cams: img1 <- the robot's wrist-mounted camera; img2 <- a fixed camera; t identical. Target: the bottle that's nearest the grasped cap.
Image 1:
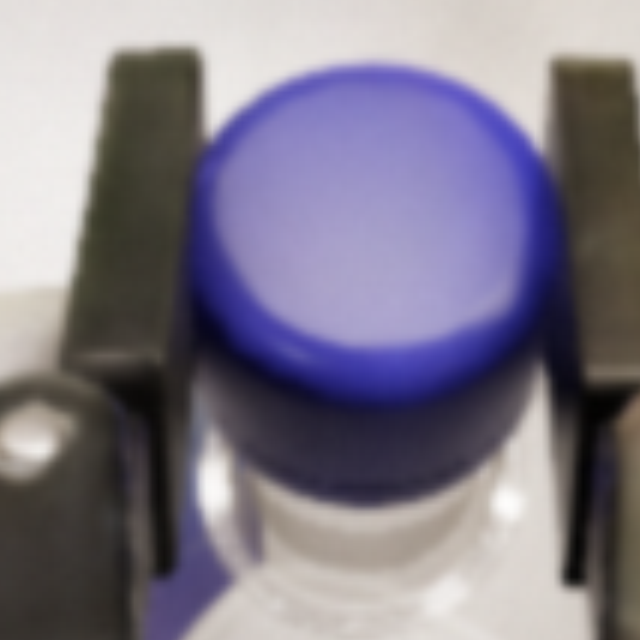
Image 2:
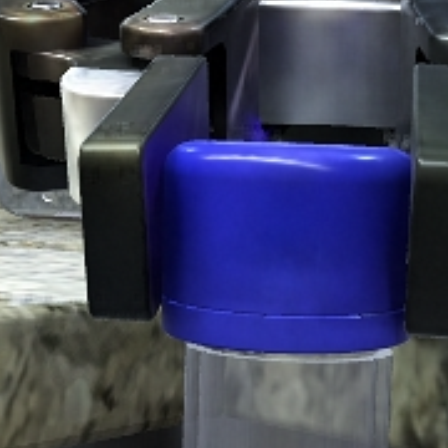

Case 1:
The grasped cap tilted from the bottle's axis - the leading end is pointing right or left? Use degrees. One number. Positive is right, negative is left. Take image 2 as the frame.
1

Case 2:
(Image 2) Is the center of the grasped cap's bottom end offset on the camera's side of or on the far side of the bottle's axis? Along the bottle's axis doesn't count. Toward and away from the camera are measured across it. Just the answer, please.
Camera's side

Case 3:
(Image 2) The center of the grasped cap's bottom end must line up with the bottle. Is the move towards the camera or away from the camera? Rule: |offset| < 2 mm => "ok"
Away

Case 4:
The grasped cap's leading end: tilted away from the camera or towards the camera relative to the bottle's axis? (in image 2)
Away
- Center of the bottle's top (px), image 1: [366, 382]
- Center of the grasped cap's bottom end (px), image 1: [368, 338]
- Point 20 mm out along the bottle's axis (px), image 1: [368, 282]
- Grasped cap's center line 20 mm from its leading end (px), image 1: [372, 220]
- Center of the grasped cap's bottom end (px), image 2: [287, 330]
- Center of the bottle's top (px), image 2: [289, 346]
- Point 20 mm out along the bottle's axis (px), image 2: [297, 183]
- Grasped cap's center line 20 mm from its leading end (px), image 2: [293, 163]
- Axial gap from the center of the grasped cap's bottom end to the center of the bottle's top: 2.3 mm
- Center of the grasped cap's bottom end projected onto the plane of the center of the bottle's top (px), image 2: [286, 349]
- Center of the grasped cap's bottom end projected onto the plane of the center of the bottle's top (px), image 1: [368, 349]
